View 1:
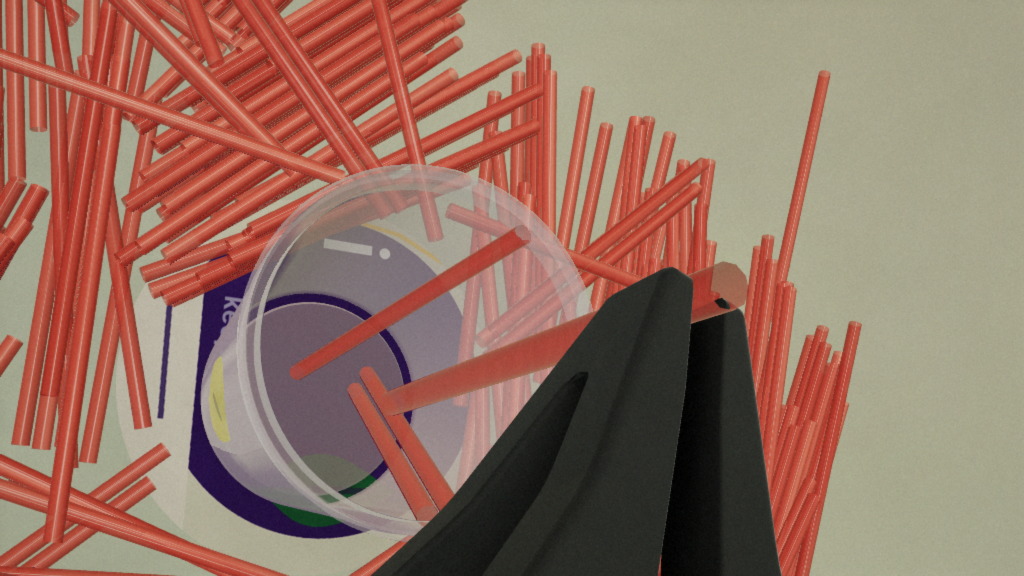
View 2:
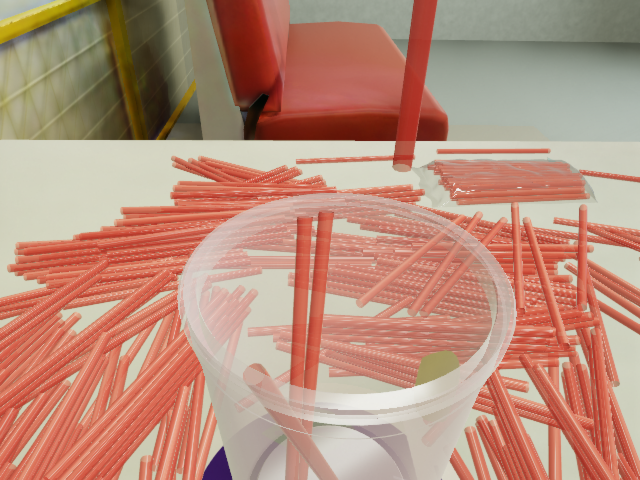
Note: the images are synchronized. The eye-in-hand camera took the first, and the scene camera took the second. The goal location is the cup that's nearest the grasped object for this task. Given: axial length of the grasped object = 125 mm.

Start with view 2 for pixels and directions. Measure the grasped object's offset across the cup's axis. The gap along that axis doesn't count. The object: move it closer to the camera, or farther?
Closer
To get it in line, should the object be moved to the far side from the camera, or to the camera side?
To the camera side, 21 mm.
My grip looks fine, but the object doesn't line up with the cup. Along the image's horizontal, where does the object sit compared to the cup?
To the right of it.
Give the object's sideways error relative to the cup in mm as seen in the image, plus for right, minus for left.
+13 mm
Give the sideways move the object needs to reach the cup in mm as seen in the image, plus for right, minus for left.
-13 mm
